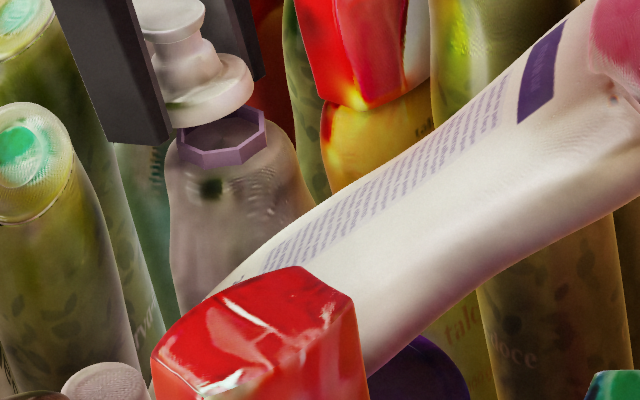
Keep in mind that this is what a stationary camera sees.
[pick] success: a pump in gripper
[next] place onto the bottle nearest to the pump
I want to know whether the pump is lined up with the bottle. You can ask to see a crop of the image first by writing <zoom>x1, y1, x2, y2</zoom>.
<zoom>120, 0, 350, 230</zoom>
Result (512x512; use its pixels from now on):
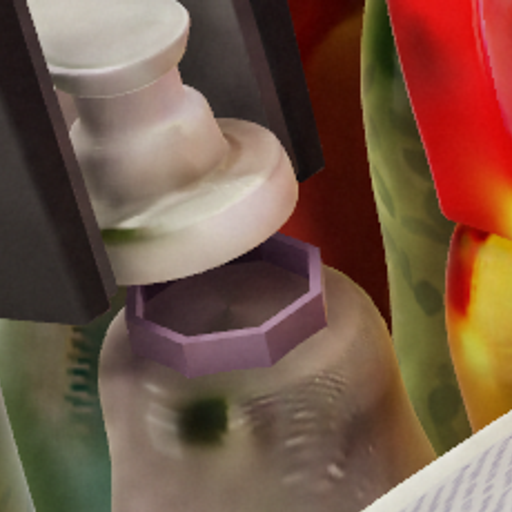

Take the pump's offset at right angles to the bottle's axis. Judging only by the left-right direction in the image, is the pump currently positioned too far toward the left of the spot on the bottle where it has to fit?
Yes

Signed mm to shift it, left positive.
-4 mm

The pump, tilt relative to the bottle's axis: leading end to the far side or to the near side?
near side

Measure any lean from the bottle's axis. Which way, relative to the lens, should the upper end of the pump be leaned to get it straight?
Toward the lens

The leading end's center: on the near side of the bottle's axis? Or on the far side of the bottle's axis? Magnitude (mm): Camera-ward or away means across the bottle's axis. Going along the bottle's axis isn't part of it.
far side, 5 mm

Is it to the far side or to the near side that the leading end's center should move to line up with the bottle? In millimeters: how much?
near side, 5 mm

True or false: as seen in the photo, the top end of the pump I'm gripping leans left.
True
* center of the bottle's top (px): [221, 283]
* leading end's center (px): [179, 226]
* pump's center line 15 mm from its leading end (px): [145, 120]
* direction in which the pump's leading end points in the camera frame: [0.24, 0.84, 0.49]
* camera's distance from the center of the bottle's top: 46.3 cm
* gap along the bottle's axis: 7 mm
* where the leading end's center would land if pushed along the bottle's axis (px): [188, 269]
